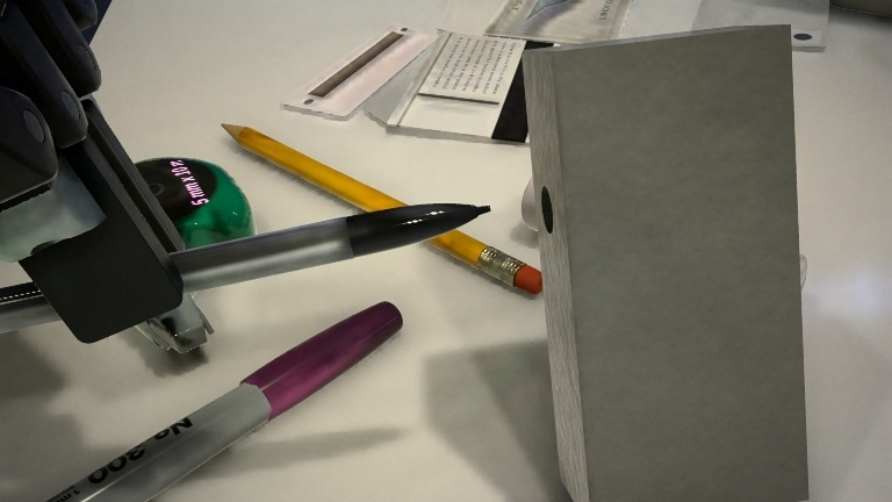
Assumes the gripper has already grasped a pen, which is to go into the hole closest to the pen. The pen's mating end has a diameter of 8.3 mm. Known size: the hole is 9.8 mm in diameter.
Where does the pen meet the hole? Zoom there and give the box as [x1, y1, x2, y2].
[380, 60, 630, 310]
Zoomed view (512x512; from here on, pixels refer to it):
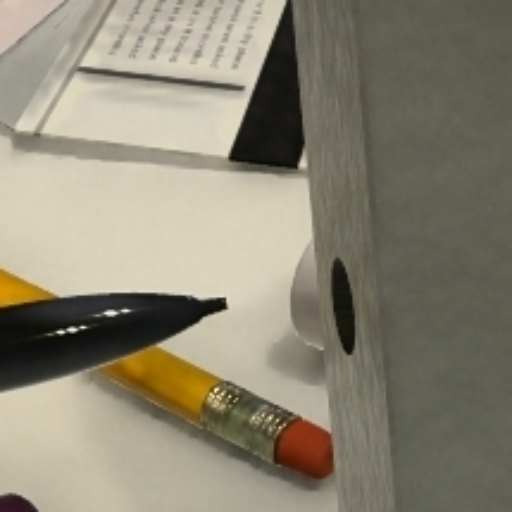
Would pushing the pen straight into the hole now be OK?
Not yet. Tilt the pen's back end 4 deg up in the image, pivoting on its leading end. Shift the pen 1.8 mm down in the image and 0.8 mm farther from the camera. Then slide it straight in.
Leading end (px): [226, 303]
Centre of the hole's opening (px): [343, 306]
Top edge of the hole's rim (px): [336, 257]
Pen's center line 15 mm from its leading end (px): [75, 334]
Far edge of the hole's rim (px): [333, 307]
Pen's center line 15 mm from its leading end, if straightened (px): [74, 323]
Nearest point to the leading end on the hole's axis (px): [227, 321]
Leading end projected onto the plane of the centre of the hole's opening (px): [342, 288]
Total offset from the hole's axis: 2.0 mm
